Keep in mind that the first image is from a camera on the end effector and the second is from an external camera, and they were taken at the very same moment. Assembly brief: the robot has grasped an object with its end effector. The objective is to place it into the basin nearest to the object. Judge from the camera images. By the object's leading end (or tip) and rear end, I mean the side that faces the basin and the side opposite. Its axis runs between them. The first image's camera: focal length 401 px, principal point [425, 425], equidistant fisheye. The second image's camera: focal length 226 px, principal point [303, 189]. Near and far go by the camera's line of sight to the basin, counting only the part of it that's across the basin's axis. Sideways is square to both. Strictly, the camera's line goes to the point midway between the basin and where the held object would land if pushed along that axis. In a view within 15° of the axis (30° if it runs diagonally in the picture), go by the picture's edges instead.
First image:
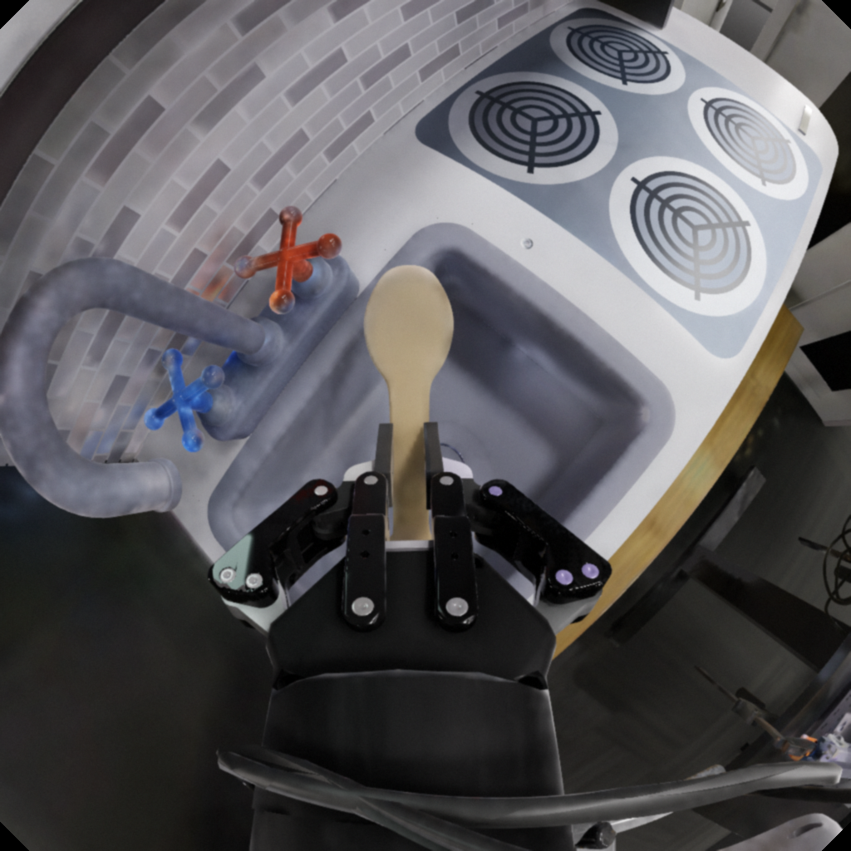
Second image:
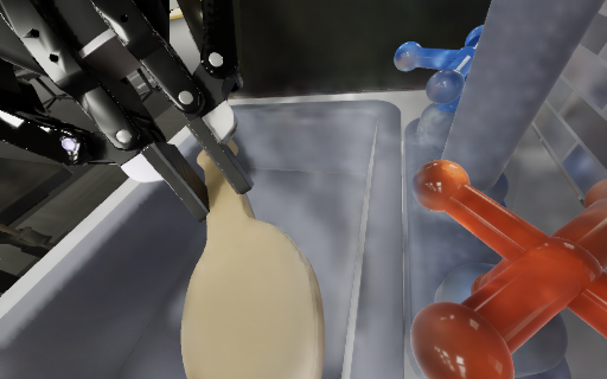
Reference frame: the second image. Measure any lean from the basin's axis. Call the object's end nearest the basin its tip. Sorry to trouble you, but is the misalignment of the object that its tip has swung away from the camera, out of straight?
No

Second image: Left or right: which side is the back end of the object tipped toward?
Left

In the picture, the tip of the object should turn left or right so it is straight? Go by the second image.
left

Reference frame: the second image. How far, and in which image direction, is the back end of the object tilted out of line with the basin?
10° to the left

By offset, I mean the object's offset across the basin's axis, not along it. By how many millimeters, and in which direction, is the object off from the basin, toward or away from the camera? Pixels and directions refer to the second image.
24.2 mm toward the camera

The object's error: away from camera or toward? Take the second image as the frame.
Toward the camera.
